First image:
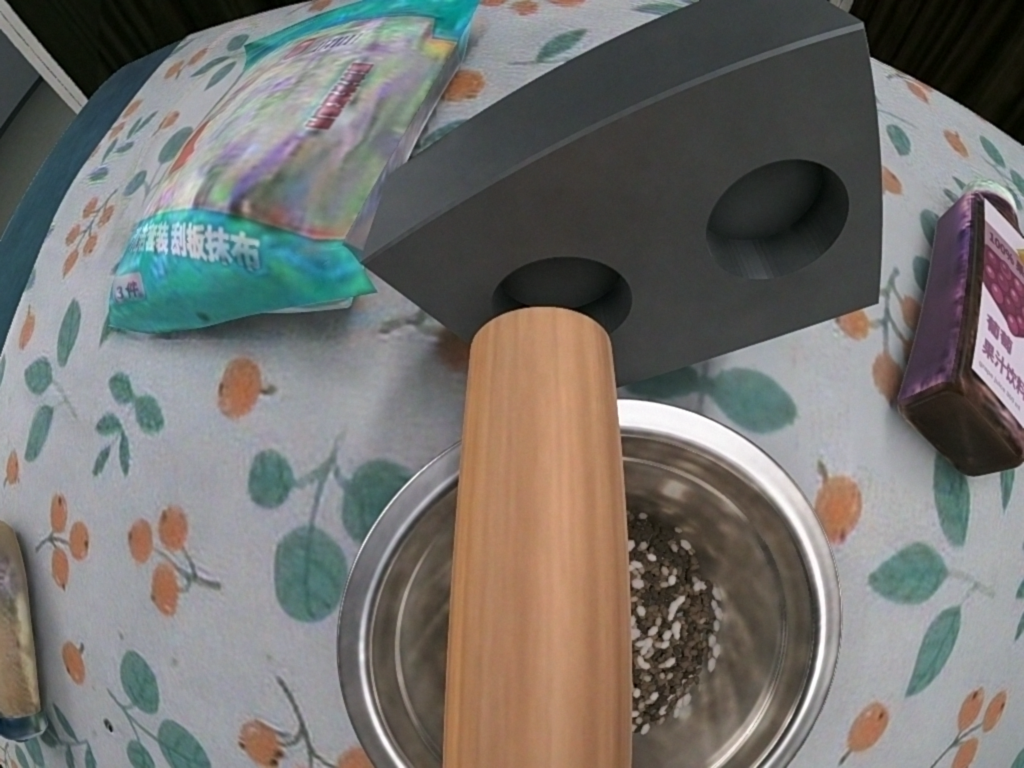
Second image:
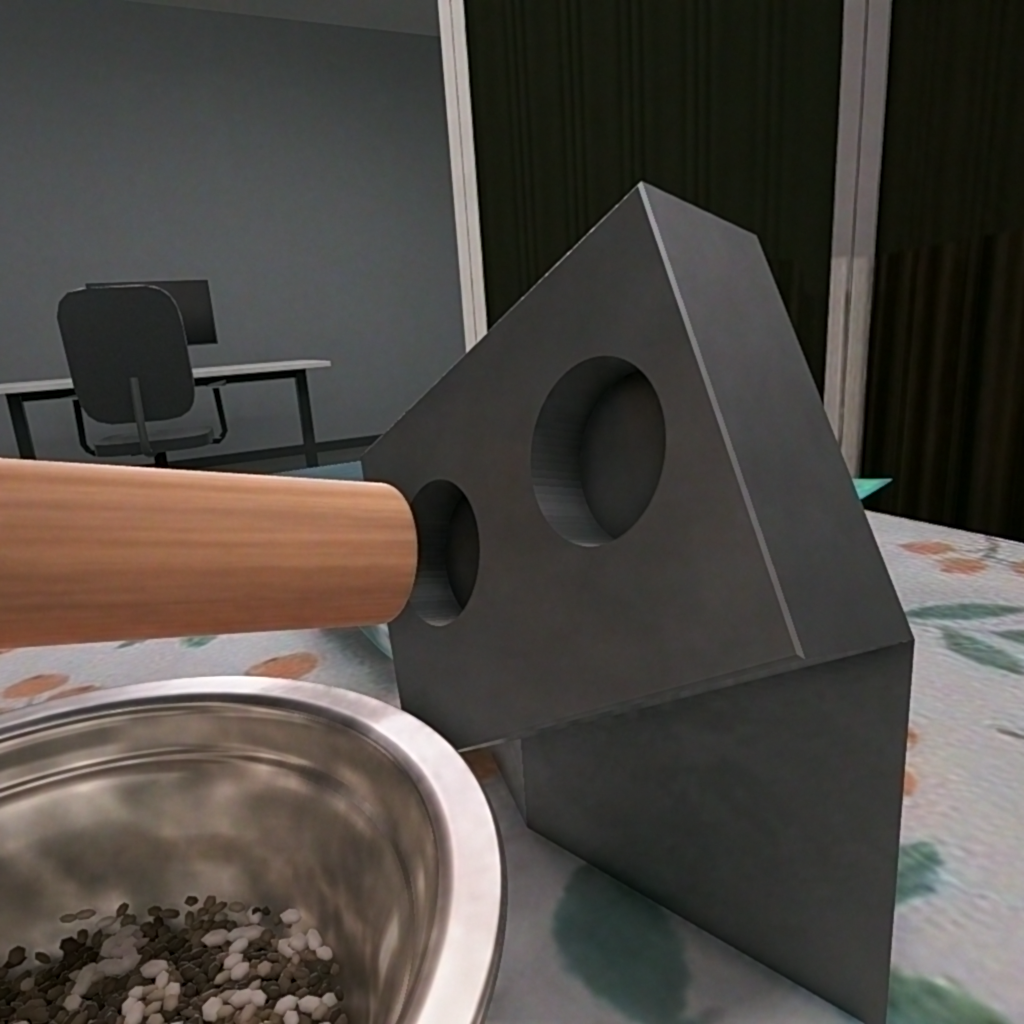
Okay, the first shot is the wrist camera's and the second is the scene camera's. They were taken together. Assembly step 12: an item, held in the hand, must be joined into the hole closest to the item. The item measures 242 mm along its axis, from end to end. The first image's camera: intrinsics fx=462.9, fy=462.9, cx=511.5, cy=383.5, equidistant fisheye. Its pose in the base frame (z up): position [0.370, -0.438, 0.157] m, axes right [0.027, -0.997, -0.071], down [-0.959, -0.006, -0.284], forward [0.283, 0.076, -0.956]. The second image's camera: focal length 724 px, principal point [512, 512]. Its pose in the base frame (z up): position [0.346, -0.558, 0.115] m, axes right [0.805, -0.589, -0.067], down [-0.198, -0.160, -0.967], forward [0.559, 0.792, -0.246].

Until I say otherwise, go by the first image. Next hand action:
Shift the item 4.4 mm right and 1.0 mm towards the camera. Then slide it straight in.
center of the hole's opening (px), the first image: [562, 307]
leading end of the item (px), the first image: [541, 348]
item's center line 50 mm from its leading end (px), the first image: [541, 632]
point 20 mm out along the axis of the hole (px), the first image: [567, 397]
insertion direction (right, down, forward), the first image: [0.01, -0.86, 0.50]
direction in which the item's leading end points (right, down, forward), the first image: [0.02, -0.86, 0.50]
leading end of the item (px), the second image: [384, 553]
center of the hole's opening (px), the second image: [437, 552]
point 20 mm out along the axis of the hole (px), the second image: [340, 552]
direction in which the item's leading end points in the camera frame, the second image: [0.78, 0.03, 0.62]
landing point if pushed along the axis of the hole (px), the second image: [424, 553]
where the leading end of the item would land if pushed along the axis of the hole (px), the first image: [540, 312]

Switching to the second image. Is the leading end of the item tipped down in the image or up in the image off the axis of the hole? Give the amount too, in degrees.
0 degrees
